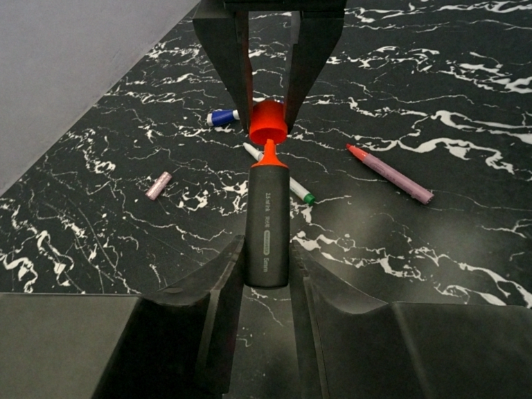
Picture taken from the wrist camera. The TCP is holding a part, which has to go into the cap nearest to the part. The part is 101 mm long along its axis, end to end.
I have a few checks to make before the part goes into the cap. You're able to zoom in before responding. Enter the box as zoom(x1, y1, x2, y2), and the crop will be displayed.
zoom(230, 90, 330, 190)
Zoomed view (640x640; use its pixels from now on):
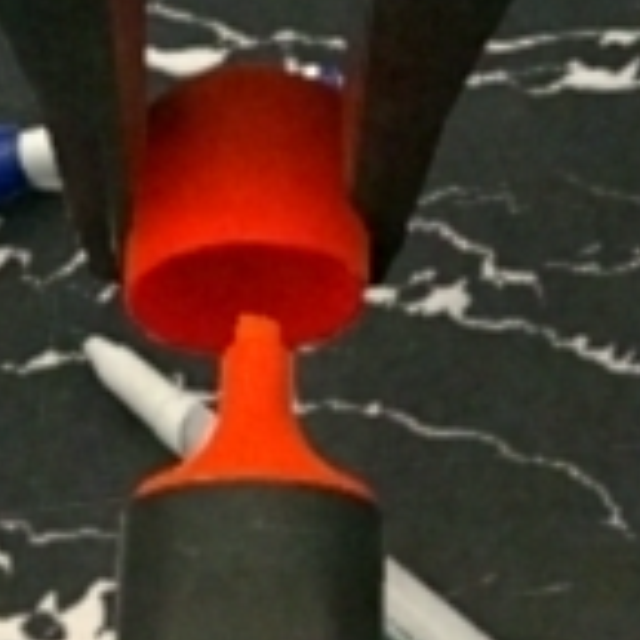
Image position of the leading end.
(258, 314)
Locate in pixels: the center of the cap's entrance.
(246, 300)
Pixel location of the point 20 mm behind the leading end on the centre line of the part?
(254, 464)
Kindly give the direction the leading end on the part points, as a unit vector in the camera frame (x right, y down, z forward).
[0.03, -0.90, 0.44]
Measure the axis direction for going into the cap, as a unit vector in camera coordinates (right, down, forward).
[0.01, -0.83, 0.55]
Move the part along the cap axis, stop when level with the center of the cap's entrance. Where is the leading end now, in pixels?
(258, 307)
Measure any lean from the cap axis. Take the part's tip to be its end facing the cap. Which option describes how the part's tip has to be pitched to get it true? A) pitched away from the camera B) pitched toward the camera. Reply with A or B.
A
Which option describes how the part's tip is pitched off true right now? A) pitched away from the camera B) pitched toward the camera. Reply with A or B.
B
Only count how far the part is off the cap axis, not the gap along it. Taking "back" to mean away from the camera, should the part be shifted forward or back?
forward
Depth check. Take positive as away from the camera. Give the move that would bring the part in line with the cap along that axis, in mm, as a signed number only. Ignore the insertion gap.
-1.1
